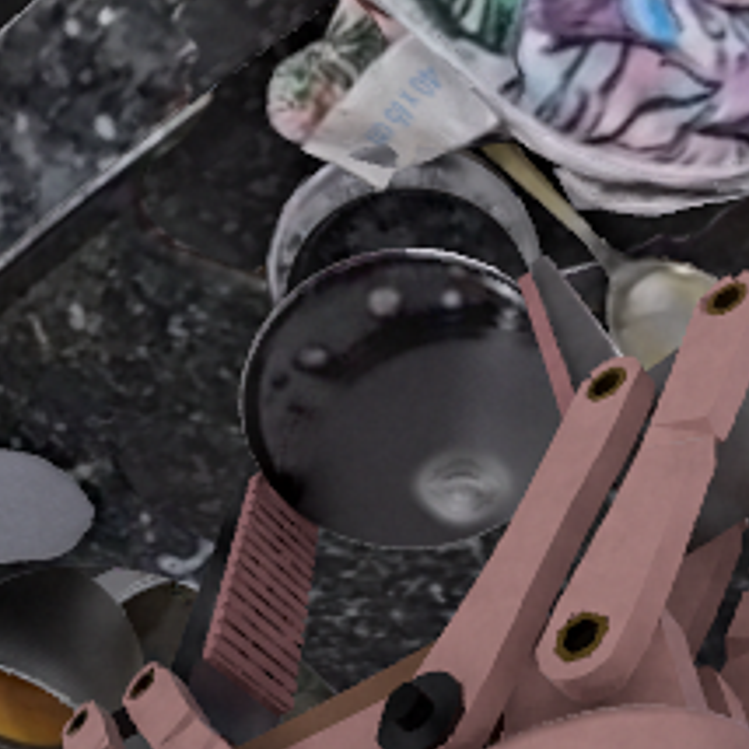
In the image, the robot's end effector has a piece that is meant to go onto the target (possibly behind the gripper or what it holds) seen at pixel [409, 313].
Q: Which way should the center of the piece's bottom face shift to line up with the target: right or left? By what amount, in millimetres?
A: 0 mm
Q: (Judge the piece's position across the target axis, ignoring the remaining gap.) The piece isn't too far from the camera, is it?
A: No, it isn't.
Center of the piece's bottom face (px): (409, 407)
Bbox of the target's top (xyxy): [284, 194, 533, 420]
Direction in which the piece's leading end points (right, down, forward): [0.06, -0.49, 0.87]
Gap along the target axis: 63 mm
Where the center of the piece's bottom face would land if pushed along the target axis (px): (408, 292)
